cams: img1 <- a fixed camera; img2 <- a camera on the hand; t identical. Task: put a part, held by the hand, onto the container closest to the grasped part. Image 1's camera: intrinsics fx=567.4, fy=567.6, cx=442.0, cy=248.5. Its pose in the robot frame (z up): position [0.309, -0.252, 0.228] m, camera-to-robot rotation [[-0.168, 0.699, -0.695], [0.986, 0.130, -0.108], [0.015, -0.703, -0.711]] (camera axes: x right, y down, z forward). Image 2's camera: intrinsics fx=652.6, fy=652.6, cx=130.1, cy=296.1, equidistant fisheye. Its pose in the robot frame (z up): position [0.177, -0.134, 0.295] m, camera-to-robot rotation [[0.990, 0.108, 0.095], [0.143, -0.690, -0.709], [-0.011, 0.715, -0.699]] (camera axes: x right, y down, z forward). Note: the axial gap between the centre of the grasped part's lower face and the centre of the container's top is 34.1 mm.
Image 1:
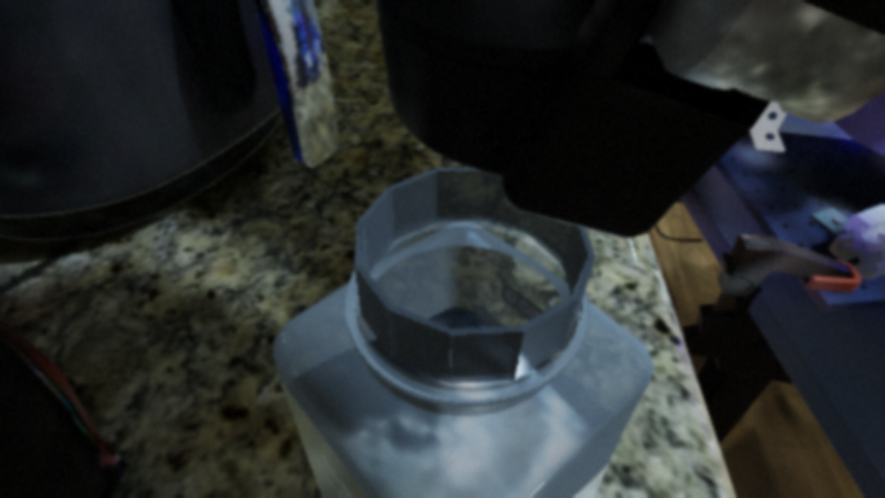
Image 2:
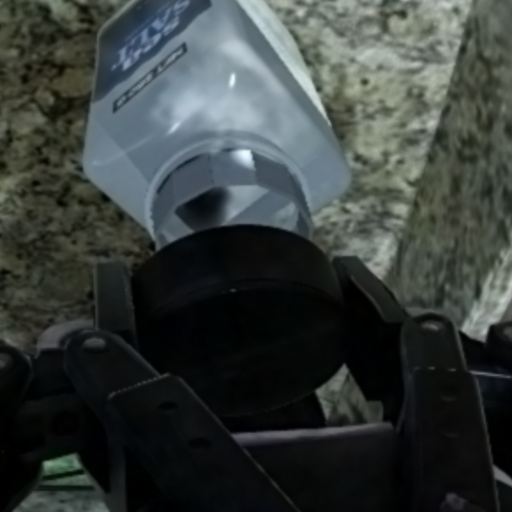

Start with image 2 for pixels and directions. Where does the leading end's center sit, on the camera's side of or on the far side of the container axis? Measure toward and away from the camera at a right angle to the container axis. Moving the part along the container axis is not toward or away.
Camera's side
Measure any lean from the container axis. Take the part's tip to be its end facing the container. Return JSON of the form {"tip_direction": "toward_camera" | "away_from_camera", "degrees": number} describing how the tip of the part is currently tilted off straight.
{"tip_direction": "toward_camera", "degrees": 6}
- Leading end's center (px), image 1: (551, 74)
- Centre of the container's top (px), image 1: (472, 238)
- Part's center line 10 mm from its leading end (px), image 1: (555, 17)
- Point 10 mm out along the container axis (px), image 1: (475, 201)
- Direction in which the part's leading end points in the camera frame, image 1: [0.09, 0.67, 0.74]
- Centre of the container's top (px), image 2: (235, 246)
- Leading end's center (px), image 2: (231, 300)
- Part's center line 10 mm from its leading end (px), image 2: (237, 332)
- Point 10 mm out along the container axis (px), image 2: (238, 269)
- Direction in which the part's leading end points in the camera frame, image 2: [-0.04, -0.78, 0.62]
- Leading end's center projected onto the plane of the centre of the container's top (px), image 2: (219, 215)
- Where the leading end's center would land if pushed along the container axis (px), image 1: (527, 221)
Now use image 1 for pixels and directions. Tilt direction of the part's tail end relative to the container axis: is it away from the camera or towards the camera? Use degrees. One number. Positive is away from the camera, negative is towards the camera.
-4
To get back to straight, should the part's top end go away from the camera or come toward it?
Away
